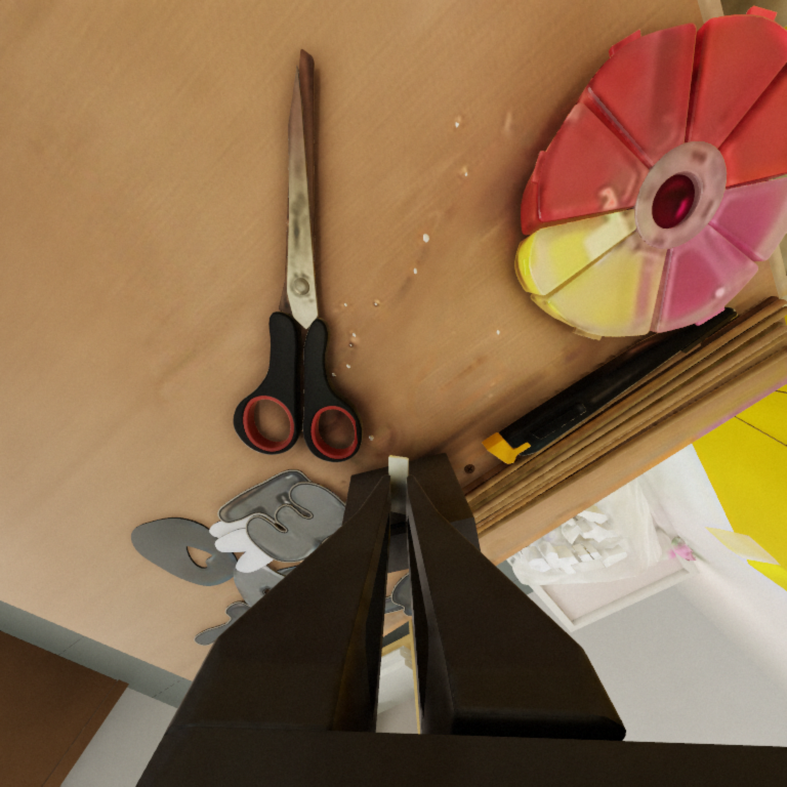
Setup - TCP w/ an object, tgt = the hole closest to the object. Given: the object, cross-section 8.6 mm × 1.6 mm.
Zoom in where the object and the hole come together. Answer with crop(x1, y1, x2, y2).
crop(310, 440, 430, 560)
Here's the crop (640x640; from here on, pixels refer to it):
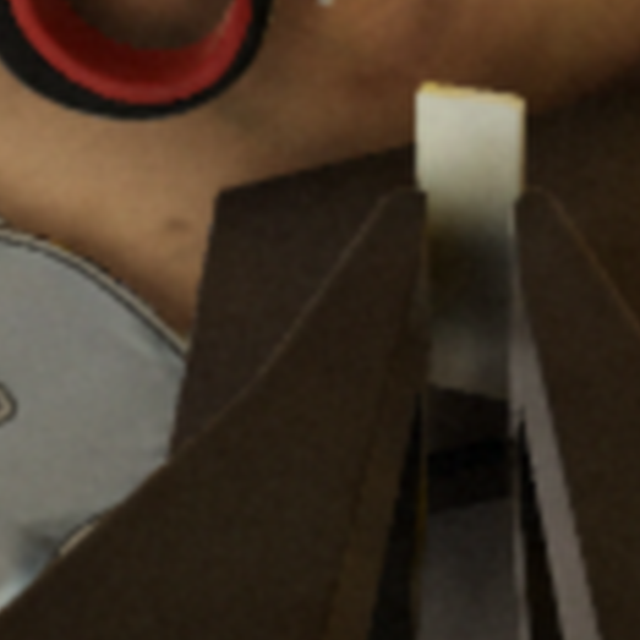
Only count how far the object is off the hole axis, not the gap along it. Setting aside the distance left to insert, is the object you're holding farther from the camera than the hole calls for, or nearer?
Farther
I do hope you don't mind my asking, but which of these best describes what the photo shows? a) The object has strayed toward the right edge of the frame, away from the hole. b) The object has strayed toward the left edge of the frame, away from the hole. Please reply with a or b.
a
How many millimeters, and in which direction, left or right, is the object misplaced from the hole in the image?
3.6 mm, right
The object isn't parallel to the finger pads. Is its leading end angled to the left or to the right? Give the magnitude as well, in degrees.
Right, 1 deg
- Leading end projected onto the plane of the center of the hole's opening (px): [479, 410]
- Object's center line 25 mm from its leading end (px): [467, 144]
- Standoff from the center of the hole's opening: 2.6 mm
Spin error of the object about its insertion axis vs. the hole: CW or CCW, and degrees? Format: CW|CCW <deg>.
CW 20
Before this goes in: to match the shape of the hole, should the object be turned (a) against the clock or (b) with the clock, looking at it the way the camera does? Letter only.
a
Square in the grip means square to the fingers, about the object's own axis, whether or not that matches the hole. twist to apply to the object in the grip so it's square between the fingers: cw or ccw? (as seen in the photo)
ccw
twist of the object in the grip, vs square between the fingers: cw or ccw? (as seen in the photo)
cw
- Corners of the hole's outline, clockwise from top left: [395, 461], [504, 436], [506, 460], [395, 486]
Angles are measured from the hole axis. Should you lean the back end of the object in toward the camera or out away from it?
away
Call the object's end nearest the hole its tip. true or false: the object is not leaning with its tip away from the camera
false
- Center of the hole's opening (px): [450, 461]
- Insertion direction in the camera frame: [0.25, 0.91, 0.33]
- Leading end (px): [471, 387]
